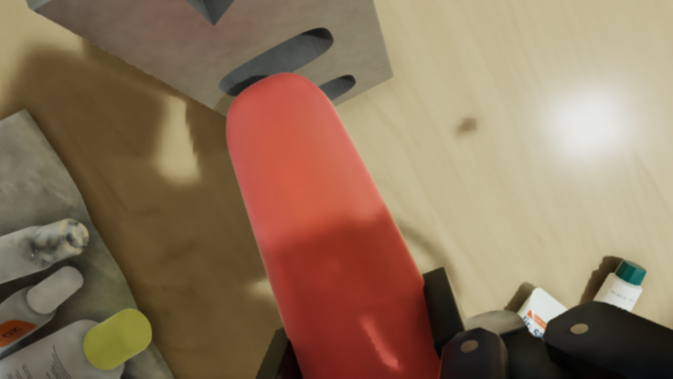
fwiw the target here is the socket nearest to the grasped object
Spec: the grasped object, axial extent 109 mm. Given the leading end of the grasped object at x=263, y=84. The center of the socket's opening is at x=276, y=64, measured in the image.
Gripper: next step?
Shift the grasped object 0.0066 m right and 0.0070 m farther from the camera. Then guide it straight in.

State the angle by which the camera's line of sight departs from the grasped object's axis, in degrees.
64

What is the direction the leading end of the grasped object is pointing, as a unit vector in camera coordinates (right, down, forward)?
[-0.39, -0.90, 0.19]

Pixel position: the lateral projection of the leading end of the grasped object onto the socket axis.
x=286, y=84

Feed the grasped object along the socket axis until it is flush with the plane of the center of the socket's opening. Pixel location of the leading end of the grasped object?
x=253, y=62

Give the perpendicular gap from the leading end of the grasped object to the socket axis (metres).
0.0096
